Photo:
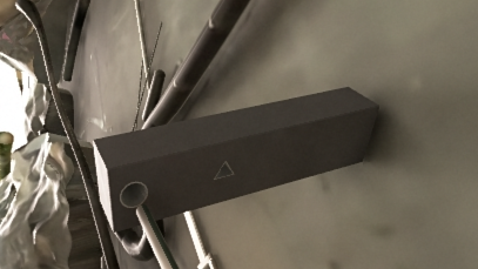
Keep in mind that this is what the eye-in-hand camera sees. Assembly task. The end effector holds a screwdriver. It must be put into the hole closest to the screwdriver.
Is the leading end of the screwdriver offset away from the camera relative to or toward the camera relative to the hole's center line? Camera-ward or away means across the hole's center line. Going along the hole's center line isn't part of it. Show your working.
Leading end at (141, 209), hole at (134, 195)
Gap along the axis ≈ 2.5 mm
Pushed straight in, it lands at (139, 204)
Its miss has a component of 10.7 px away from the camera
Scale that way ≈ 2.43 px/mm
Offset = 10.7 / 2.43 = 4.4 mm
Answer: away
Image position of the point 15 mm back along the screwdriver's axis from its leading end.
(159, 244)
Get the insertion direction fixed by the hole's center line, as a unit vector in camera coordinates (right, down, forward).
[-0.39, -0.52, 0.76]
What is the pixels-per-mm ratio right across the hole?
3.4
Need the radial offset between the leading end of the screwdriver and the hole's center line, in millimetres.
4.4 mm
